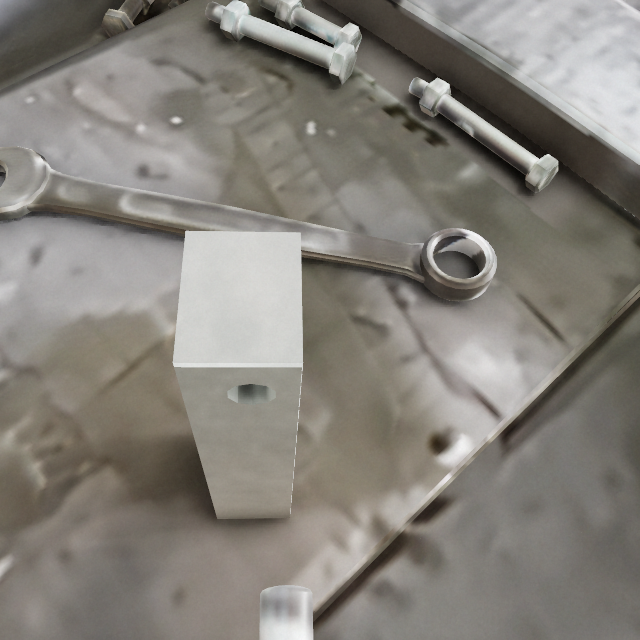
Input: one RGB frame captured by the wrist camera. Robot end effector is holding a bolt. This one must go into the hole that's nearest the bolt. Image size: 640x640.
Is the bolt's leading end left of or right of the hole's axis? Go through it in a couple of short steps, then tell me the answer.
Leading end at (286, 585), hole at (251, 394)
Gap along the axis ≈ 27.6 mm
Pushed straight in, it lands at (285, 378)
Its miss has a component of 33.8 px right
Scale that way ≈ 6.9 px/mm
Offset = 33.8 / 6.9 = 4.9 mm
Answer: Right
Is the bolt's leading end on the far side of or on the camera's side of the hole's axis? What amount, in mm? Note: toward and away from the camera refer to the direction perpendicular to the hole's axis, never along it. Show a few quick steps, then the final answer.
Leading end at (286, 585), hole at (251, 394)
Gap along the axis ≈ 27.6 mm
Pushed straight in, it lands at (285, 378)
Its miss has a component of 16.6 px towards the camera
Scale that way ≈ 2.95 px/mm
Offset = 16.6 / 2.95 = 5.6 mm
Answer: Camera's side, 5.6 mm
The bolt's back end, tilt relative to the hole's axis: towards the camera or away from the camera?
Away
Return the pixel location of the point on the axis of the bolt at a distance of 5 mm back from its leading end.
(286, 631)
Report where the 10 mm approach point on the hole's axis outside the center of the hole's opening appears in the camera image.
(249, 459)
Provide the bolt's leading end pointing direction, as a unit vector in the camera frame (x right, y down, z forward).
[-0.02, -0.90, 0.44]
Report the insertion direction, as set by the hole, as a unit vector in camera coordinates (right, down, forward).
[-0.03, -0.86, 0.52]
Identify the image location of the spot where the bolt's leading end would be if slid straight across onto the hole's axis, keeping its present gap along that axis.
(246, 593)
